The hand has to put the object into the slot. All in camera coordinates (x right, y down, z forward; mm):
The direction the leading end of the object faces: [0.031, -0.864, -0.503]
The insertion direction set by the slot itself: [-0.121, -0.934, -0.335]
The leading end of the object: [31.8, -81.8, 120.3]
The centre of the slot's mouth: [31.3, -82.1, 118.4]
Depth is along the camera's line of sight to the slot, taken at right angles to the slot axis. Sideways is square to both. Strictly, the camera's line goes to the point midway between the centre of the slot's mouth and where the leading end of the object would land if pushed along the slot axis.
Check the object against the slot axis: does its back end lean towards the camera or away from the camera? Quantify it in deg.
Away, 8 degrees
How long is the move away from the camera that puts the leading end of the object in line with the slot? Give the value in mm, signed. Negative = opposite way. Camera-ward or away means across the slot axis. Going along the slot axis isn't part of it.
-1.7
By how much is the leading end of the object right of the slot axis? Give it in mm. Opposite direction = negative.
0.0
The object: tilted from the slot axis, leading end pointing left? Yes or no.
No
